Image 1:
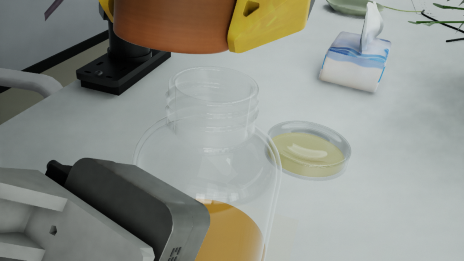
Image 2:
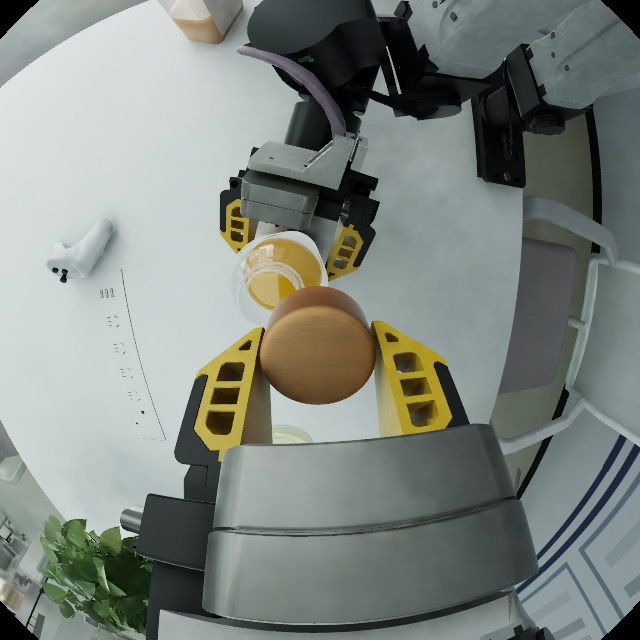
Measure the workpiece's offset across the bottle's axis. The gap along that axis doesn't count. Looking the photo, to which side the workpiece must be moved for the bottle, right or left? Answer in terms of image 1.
Right
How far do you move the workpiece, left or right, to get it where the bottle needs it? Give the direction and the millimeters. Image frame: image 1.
17.2 mm right
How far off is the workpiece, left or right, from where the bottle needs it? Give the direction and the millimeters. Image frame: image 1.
17.2 mm left
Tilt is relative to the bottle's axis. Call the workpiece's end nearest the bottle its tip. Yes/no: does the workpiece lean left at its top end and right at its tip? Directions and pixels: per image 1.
no
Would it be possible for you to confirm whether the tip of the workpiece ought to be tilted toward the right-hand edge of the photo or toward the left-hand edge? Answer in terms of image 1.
It ought to be tilted toward the right-hand edge.
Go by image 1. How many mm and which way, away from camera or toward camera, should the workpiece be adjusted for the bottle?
22.2 mm toward the camera.
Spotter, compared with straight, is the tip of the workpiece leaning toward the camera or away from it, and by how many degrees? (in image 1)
Toward the camera, 7°
